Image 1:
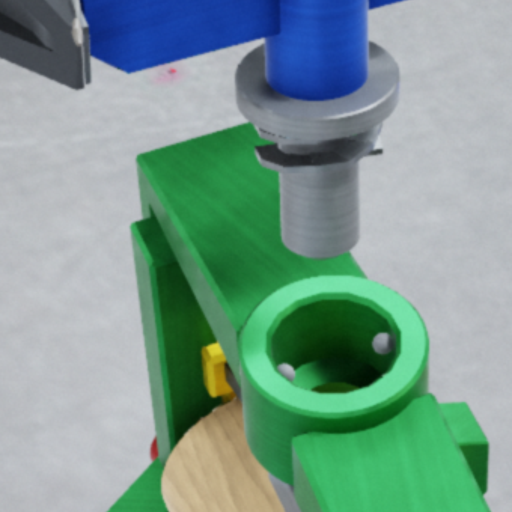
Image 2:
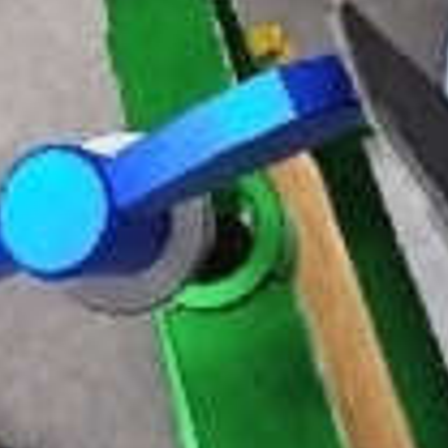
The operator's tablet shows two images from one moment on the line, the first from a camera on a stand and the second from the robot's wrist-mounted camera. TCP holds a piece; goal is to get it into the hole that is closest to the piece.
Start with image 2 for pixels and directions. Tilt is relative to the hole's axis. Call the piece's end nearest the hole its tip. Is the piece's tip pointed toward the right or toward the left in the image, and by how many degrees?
Toward the right, 2°
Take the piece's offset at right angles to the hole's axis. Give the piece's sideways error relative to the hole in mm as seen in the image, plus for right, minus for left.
+0.8 mm
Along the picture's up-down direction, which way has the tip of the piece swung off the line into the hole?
Upward
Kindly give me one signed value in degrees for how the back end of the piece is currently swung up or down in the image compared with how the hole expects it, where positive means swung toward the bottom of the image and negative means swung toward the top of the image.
+10°
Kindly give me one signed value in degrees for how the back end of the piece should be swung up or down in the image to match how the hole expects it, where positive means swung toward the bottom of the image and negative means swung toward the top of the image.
-10°
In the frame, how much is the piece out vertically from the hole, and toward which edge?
4.7 mm, toward the bottom edge
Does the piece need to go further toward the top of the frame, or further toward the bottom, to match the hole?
Further toward the top
